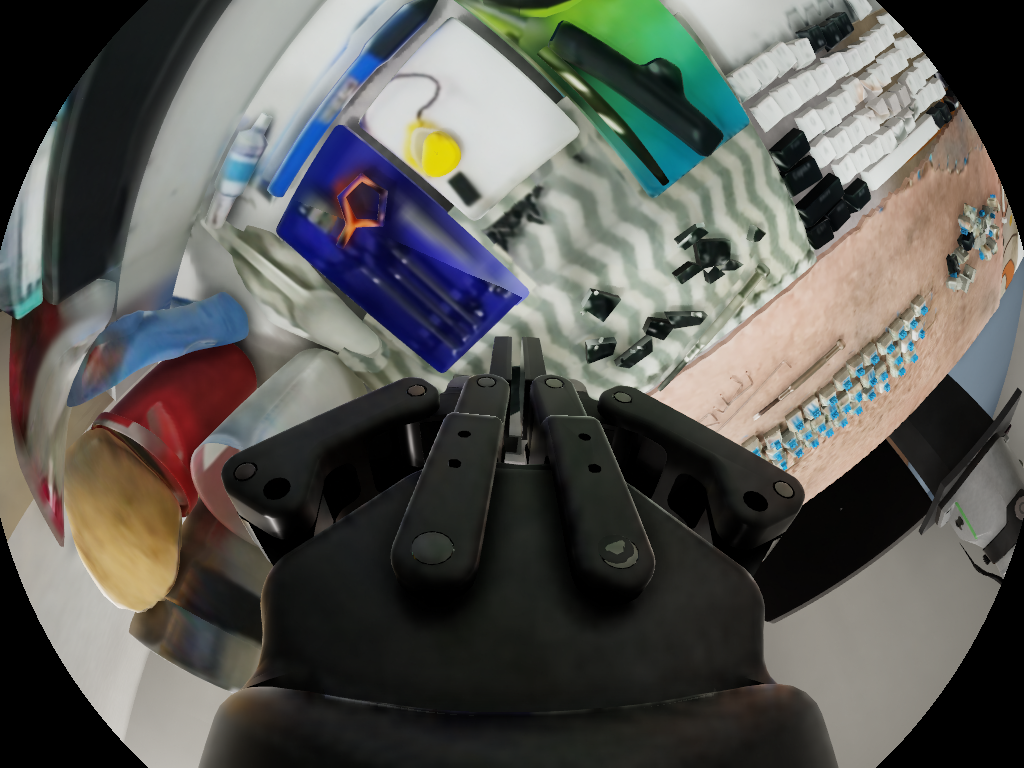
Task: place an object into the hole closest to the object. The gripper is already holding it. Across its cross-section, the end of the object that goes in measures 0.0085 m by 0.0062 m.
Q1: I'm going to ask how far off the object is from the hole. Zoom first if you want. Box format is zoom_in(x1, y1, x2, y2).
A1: zoom_in(440, 350, 580, 490)
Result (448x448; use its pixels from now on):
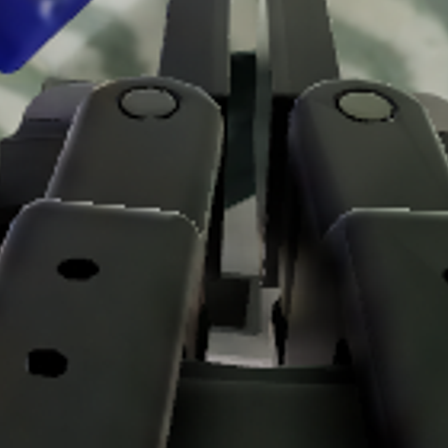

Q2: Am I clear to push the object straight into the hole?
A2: No. Turn the object 26° clockwise, as seen from its tail end. Then guide it straight in.

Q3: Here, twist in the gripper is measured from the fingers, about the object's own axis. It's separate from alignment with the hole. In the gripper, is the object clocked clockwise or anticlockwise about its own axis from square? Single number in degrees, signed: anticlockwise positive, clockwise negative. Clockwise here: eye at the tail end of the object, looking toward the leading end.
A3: 24

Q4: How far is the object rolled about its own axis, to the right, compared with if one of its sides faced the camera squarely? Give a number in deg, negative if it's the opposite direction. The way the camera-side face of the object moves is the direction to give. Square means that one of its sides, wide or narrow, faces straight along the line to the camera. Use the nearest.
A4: 27

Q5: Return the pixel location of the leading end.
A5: (223, 197)

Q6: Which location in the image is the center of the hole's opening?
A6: (208, 299)

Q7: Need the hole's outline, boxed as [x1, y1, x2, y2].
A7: [161, 271, 252, 329]

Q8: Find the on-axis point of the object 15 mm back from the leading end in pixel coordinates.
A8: (234, 103)

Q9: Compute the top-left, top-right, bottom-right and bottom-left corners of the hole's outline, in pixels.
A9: (167, 271), (252, 279), (251, 329), (161, 320)

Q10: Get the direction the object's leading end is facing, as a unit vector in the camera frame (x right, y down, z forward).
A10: [-0.09, 0.82, 0.56]

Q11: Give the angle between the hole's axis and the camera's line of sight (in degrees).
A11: 46

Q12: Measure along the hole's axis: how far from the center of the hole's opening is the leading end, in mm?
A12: 19.0 mm

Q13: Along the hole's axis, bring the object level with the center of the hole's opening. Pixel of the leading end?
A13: (210, 300)
